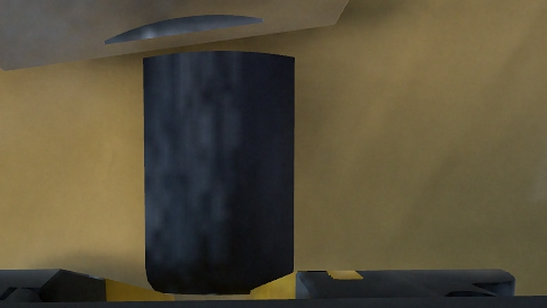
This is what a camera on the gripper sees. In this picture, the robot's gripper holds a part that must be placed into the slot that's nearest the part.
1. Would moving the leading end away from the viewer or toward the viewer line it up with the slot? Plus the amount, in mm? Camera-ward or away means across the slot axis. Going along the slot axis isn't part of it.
5.4 mm toward
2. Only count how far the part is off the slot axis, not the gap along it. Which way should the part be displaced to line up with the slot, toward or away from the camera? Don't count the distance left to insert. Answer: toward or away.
toward
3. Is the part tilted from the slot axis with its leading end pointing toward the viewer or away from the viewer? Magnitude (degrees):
7° toward
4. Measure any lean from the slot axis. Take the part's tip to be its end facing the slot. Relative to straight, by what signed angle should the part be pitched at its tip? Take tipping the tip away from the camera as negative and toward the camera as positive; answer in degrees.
-7°
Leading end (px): (219, 54)
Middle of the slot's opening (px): (182, 25)
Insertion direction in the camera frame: [-0.14, -0.99, 0.09]
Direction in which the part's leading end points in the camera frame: [0.00, -1.00, -0.05]
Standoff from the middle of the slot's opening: 5.6 mm
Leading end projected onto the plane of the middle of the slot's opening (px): (215, 32)
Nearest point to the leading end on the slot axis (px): (186, 49)
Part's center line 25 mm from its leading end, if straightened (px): (234, 158)
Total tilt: 11°
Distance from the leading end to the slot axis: 9.0 mm
